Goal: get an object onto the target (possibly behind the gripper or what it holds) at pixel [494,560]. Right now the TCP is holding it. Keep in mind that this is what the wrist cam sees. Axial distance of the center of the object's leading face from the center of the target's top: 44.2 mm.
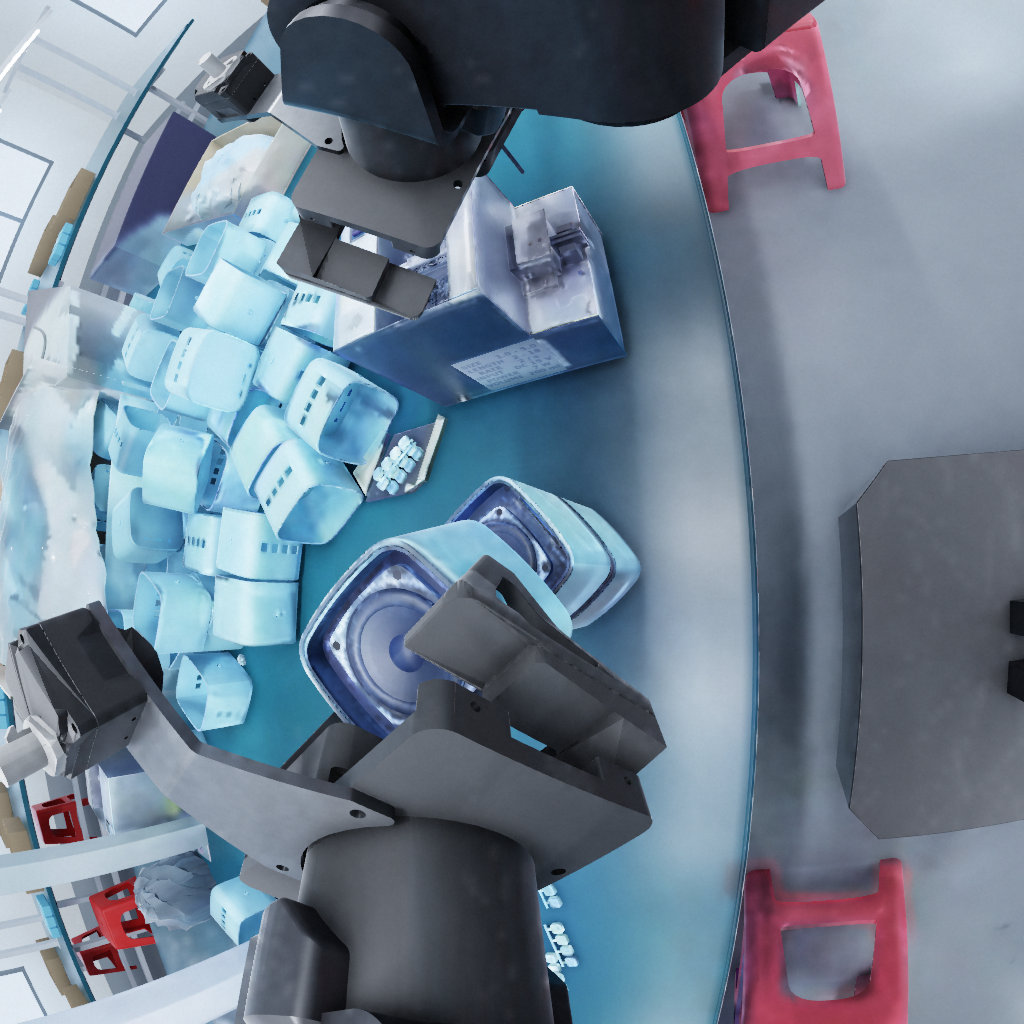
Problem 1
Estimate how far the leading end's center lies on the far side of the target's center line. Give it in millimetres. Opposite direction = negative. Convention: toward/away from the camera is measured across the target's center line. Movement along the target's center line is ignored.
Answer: -13.4
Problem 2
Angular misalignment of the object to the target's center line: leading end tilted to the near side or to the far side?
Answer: far side
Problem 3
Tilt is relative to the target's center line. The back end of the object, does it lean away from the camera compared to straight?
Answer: No
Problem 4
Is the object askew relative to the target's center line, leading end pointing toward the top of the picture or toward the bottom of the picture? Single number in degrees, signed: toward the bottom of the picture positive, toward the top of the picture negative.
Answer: -12.1
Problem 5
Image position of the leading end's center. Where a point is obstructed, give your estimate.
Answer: [472, 620]
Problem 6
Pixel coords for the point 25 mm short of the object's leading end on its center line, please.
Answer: [449, 637]
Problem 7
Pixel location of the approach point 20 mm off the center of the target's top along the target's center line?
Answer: [474, 558]
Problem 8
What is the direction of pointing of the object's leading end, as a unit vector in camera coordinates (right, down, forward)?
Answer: [0.31, -0.08, 0.95]
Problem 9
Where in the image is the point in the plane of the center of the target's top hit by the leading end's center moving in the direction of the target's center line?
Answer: [518, 615]
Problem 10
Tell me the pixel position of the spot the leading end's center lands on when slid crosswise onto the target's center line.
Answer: [446, 556]
